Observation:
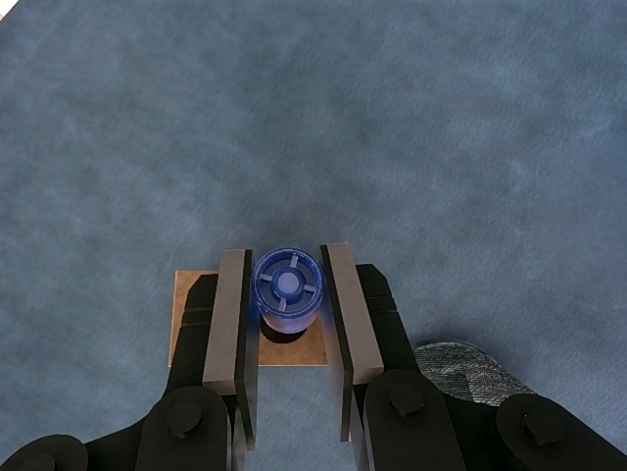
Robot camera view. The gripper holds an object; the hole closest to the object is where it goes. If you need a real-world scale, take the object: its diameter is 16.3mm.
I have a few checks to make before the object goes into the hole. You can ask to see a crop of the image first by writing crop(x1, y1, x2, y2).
crop(240, 250, 370, 380)
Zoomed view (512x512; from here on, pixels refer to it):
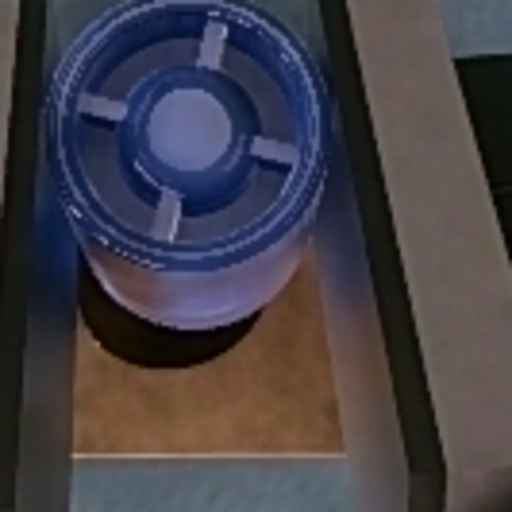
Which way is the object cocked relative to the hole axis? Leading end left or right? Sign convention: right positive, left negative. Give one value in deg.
1
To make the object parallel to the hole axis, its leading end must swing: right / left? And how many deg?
left, 1 deg
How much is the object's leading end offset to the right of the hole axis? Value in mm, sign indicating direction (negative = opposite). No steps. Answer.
2.2
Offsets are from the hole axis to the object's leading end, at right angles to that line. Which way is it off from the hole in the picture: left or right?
Right
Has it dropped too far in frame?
No
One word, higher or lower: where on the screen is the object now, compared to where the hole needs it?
higher
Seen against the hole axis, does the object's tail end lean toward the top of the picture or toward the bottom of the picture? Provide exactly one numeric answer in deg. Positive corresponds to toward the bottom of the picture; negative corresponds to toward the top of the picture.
-2
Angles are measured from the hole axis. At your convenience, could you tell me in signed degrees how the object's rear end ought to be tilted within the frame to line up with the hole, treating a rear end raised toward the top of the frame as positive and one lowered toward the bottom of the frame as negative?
-2°
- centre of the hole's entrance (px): (168, 256)
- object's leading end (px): (195, 210)
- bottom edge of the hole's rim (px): (166, 370)
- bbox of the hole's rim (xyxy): [58, 146, 277, 369]
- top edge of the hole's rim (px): (170, 146)
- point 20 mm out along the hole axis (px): (163, 229)
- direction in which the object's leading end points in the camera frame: [-0.04, 0.30, 0.95]
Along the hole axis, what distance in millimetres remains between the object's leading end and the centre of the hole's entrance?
Can't tell exactly from nearly end-on: roughly 7 to 22 mm. A side view would settle it.
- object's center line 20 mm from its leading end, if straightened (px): (194, 170)
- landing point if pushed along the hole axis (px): (195, 235)
